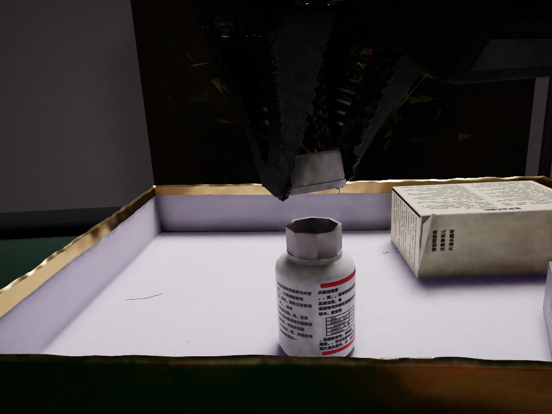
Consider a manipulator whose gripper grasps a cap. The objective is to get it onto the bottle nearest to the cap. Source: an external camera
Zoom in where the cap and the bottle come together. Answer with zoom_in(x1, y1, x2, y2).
zoom_in(260, 120, 390, 250)
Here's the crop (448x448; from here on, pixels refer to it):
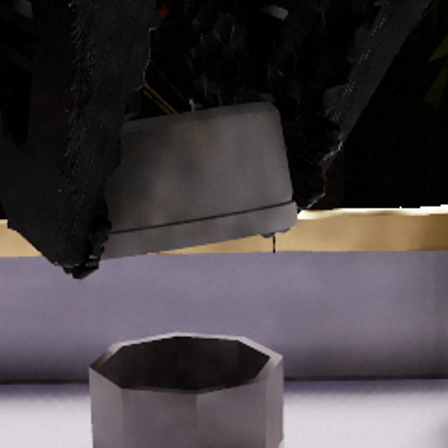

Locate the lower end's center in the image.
(178, 243)

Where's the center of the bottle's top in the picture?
(186, 361)

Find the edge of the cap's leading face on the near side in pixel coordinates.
(174, 250)

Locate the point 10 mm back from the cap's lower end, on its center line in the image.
(165, 163)

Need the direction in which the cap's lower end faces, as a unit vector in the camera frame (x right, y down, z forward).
[0.16, 0.98, 0.07]

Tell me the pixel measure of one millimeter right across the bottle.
7.9

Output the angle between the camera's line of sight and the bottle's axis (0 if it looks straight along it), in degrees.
71.0

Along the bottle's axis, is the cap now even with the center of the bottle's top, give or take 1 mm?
no

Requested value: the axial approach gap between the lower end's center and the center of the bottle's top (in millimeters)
15.5

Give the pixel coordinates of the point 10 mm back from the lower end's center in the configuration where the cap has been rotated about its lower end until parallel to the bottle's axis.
(175, 163)

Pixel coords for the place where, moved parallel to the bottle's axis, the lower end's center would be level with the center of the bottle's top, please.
(181, 361)

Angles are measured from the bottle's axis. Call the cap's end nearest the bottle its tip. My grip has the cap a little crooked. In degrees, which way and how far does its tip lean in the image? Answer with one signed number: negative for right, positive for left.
-7.2°

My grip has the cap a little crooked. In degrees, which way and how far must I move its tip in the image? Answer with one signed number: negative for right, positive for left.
7.2°

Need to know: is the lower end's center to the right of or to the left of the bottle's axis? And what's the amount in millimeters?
0.6 mm left

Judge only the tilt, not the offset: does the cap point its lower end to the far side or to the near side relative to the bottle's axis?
near side
